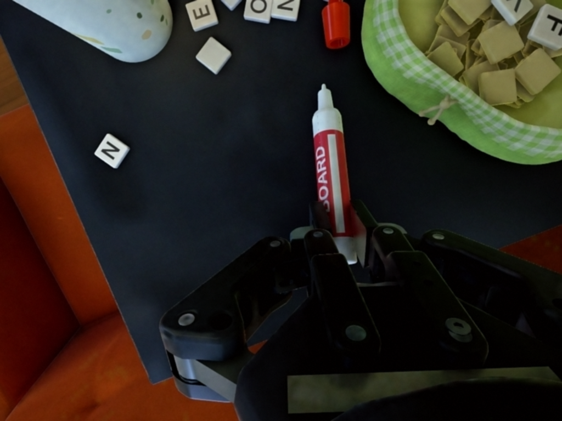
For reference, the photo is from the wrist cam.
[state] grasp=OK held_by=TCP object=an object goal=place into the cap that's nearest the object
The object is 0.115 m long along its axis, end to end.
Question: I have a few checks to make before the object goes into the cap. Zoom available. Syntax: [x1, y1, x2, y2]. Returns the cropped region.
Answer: [210, 10, 370, 170]
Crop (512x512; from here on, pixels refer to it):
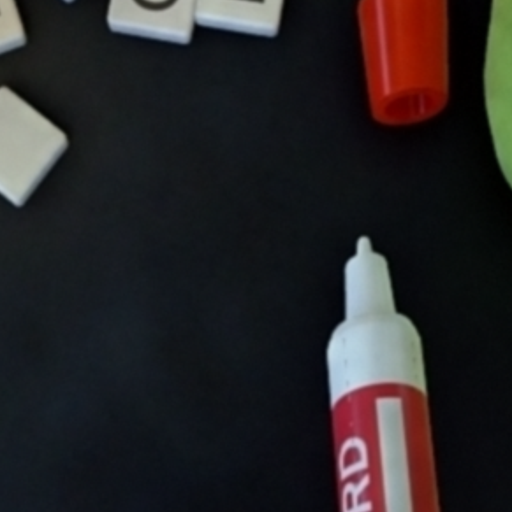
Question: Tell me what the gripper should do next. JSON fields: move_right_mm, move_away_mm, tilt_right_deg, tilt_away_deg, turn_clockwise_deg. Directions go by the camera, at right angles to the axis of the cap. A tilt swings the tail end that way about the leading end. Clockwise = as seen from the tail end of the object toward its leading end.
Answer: {"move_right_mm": 11.3, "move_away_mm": 16.8, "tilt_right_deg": -1, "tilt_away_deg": 19, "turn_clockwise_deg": 0}
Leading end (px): (363, 239)
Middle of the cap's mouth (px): (409, 106)
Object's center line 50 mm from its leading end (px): (384, 464)
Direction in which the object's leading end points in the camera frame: [-0.04, -0.96, 0.28]
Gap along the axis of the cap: 32.1 mm
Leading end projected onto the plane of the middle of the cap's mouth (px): (351, 76)
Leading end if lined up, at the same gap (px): (420, 258)
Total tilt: 19°
